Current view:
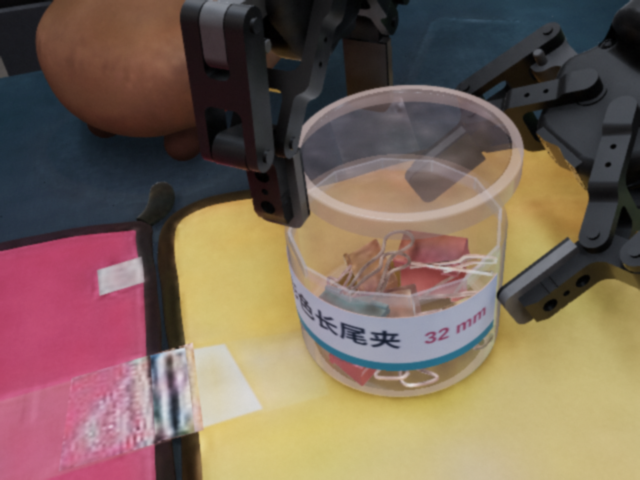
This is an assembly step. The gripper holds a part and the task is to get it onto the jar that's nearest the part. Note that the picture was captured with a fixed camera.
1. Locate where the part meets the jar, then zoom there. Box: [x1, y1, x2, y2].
[270, 0, 620, 350]
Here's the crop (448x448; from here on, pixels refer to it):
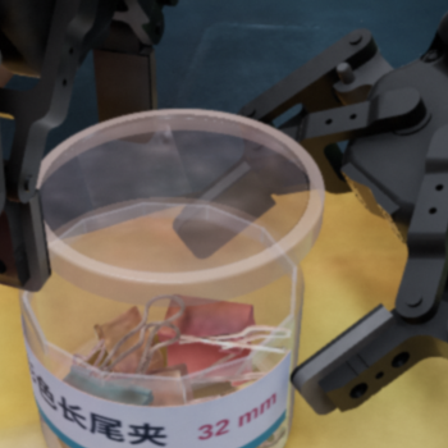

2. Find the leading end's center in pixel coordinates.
(172, 208)

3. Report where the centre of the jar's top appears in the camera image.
(159, 282)

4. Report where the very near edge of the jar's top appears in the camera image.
(161, 380)

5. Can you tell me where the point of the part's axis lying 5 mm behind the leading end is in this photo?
(172, 197)

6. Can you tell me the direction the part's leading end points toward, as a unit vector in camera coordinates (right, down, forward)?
[0.09, 0.74, 0.67]

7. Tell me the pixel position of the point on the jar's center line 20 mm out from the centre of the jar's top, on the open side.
(157, 234)

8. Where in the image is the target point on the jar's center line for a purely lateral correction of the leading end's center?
(157, 252)

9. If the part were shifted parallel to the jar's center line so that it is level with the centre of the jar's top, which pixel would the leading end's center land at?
(173, 238)

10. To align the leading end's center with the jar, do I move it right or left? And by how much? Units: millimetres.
left, 5.5 mm

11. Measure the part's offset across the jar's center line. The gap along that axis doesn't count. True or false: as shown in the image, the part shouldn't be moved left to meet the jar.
False

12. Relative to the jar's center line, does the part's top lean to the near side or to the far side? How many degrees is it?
near side, 1°

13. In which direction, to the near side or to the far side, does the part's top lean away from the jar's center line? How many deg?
near side, 1°

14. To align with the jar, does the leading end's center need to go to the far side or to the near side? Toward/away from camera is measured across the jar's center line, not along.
near side

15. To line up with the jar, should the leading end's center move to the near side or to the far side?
near side
